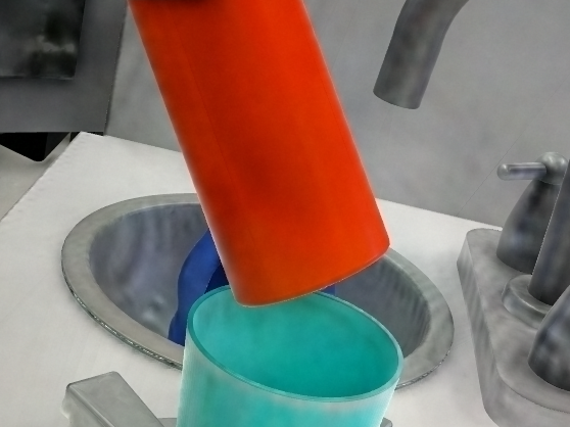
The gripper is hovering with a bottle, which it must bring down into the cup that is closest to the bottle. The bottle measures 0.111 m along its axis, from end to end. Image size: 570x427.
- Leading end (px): [314, 274]
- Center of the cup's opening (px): [296, 335]
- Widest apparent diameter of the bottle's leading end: 165 px
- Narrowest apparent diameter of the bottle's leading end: 32 px
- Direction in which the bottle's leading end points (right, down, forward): [0.36, 0.93, 0.09]
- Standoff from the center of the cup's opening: 16 mm
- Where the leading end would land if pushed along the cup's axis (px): [298, 337]
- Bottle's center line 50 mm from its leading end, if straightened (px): [370, 54]

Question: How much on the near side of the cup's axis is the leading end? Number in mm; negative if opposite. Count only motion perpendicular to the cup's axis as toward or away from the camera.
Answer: 0

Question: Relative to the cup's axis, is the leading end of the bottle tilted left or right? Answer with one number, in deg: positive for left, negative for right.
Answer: -35

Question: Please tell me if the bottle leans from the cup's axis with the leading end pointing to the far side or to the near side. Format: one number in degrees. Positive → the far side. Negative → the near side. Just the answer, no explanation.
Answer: -12

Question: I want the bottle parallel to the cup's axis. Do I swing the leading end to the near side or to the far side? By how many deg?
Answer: Far side, 12°
